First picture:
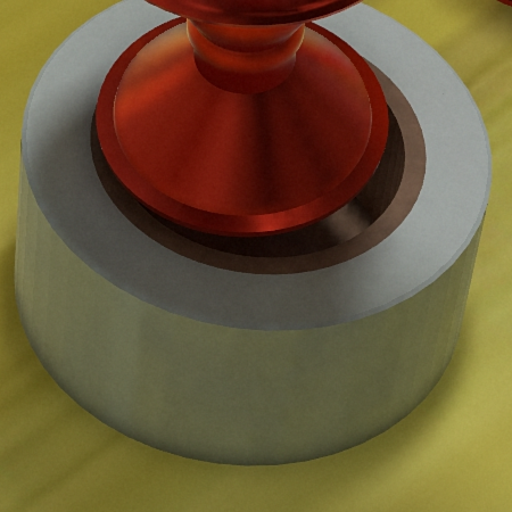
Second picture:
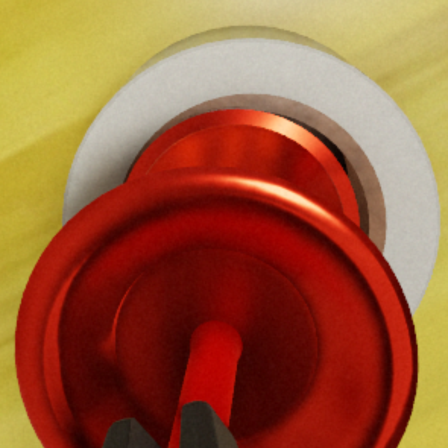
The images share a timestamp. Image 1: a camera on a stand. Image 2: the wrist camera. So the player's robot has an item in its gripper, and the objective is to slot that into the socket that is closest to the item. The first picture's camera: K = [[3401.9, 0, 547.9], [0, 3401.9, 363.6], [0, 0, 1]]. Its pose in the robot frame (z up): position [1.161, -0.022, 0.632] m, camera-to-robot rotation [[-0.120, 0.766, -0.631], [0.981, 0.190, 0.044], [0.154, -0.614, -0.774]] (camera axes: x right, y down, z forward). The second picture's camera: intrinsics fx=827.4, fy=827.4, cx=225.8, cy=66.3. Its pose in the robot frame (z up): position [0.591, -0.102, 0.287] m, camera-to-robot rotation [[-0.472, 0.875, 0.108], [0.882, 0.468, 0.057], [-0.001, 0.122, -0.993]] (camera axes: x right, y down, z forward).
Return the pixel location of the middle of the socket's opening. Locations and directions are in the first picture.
(259, 144)
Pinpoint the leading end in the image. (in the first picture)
(242, 122)
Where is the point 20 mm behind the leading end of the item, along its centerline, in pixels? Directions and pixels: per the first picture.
(244, 64)
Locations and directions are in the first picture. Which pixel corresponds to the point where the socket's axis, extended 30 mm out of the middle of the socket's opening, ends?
(271, 52)
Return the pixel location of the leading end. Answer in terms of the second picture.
(238, 224)
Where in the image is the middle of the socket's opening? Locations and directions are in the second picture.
(251, 227)
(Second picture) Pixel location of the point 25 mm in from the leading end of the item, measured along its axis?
(231, 259)
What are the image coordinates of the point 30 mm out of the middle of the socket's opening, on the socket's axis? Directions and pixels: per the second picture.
(254, 266)
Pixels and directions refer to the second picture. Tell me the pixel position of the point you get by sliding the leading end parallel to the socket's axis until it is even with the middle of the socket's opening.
(238, 218)
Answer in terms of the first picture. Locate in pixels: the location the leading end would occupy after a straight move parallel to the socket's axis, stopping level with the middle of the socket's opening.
(240, 139)
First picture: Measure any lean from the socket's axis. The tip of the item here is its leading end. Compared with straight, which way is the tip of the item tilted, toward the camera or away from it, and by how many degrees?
Away from the camera, 3°
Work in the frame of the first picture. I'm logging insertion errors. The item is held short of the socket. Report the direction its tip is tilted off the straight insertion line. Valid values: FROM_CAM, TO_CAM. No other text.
FROM_CAM
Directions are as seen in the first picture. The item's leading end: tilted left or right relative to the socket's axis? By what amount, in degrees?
3° right
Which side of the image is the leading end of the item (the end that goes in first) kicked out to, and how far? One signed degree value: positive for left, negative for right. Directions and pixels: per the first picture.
-3°
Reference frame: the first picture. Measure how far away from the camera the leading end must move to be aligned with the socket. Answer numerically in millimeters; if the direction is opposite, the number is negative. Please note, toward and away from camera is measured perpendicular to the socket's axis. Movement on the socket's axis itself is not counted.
-1
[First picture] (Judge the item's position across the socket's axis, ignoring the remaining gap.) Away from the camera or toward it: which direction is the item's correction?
Toward the camera.
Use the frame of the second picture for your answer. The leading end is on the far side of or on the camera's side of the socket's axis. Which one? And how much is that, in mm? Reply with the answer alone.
3 mm to the camera's side
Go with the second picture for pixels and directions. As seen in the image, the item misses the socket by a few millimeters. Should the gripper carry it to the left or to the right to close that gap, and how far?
To the right, 3 mm
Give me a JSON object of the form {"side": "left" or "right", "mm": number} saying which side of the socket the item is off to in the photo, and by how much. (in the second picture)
{"side": "left", "mm": 3}
